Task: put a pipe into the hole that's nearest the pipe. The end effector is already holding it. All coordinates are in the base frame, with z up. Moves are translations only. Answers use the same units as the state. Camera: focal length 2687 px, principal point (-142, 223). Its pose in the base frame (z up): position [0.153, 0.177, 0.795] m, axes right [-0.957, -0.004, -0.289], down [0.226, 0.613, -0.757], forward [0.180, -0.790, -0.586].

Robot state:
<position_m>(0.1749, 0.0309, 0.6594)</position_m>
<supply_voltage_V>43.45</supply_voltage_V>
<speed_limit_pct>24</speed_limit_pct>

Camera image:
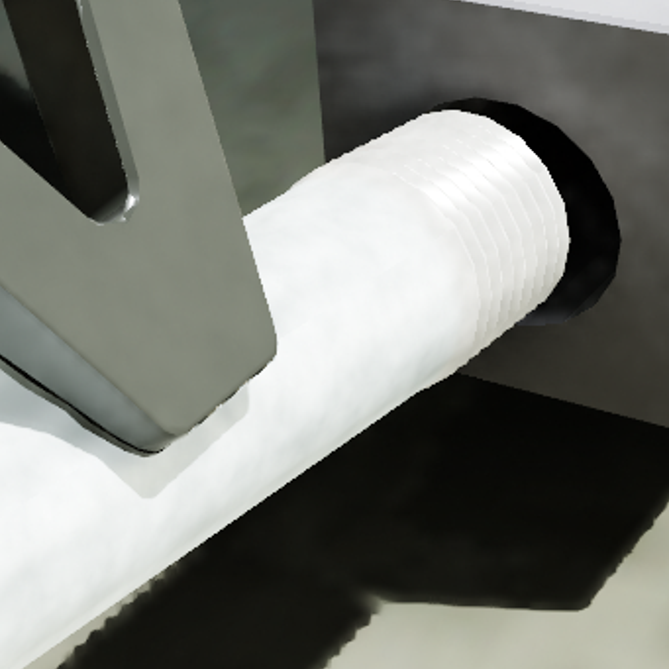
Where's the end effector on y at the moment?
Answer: 0.0309 m
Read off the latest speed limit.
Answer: 24%
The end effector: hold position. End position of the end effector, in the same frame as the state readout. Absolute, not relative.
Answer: (0.1749, 0.0309, 0.6594)
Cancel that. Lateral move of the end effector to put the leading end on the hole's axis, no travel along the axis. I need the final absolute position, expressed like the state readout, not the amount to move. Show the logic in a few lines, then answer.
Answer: Now at (0.1749, 0.0309, 0.6594)
Move by (-0.0010, 0.0010, -0.0010)
x: 0.1749 - 0.0010 = 0.1739
y: 0.0309 + 0.0010 = 0.0319
z: 0.6594 - 0.0010 = 0.6584
=> (0.1739, 0.0319, 0.6584)
